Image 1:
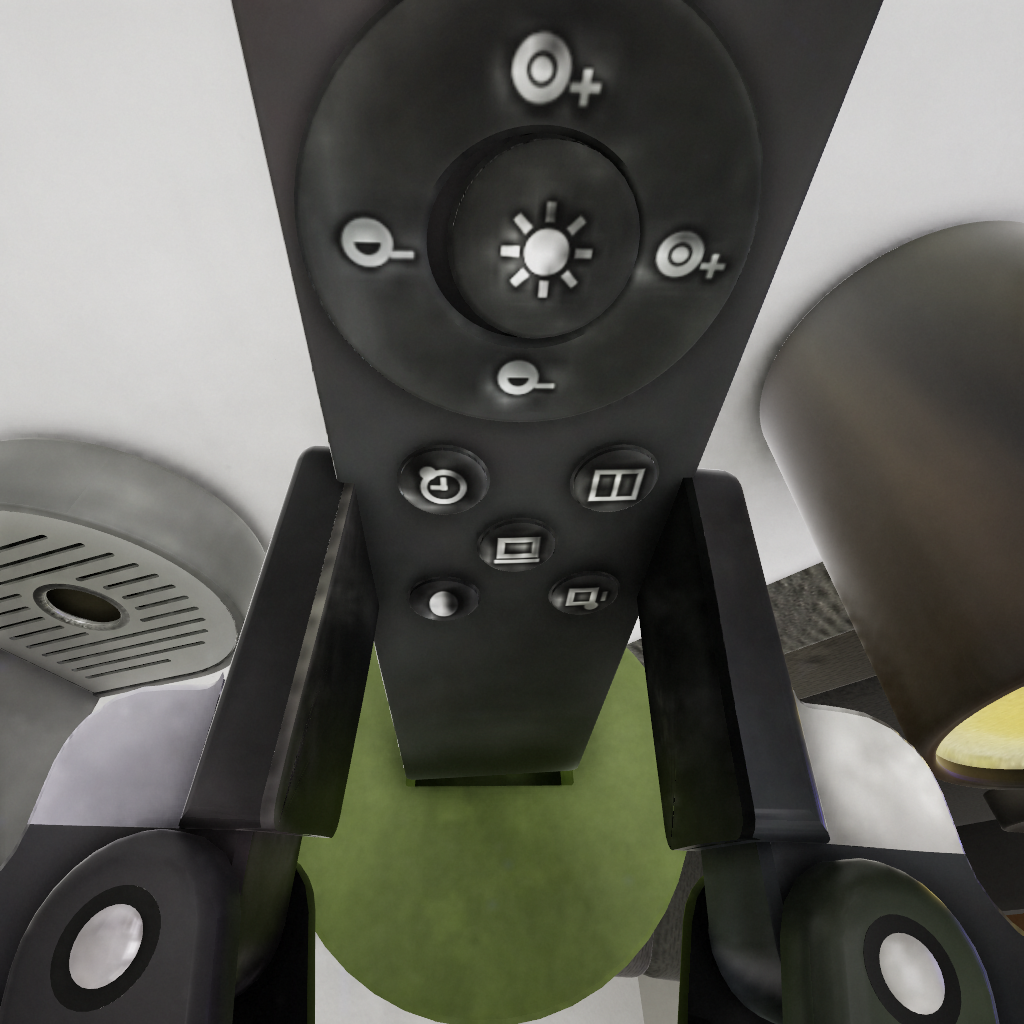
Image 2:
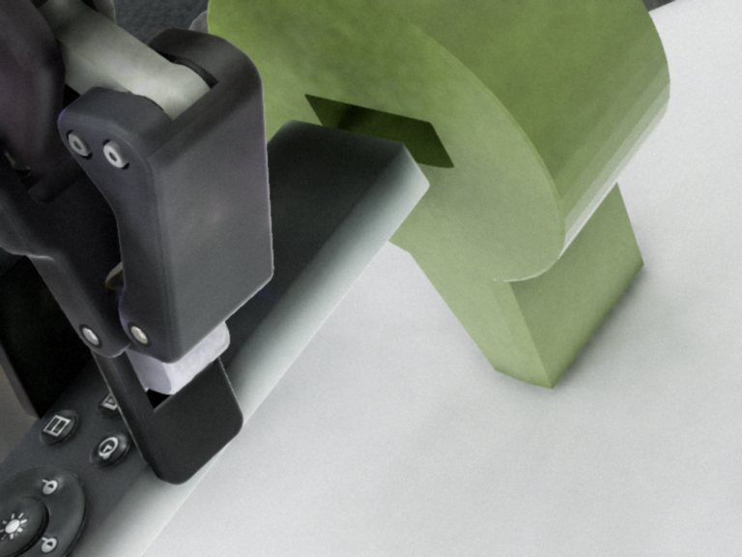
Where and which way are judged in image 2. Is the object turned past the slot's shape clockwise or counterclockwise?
counterclockwise
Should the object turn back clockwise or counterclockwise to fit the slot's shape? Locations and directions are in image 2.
clockwise
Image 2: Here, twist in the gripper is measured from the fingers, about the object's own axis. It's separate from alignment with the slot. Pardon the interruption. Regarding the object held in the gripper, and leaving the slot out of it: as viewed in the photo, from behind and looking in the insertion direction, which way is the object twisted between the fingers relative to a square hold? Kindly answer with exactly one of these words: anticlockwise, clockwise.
anticlockwise
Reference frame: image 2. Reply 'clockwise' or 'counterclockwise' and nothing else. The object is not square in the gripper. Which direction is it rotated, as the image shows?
counterclockwise
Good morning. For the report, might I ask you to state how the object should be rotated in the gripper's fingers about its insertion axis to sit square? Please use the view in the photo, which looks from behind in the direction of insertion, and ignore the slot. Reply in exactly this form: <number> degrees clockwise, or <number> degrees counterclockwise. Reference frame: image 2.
5 degrees clockwise
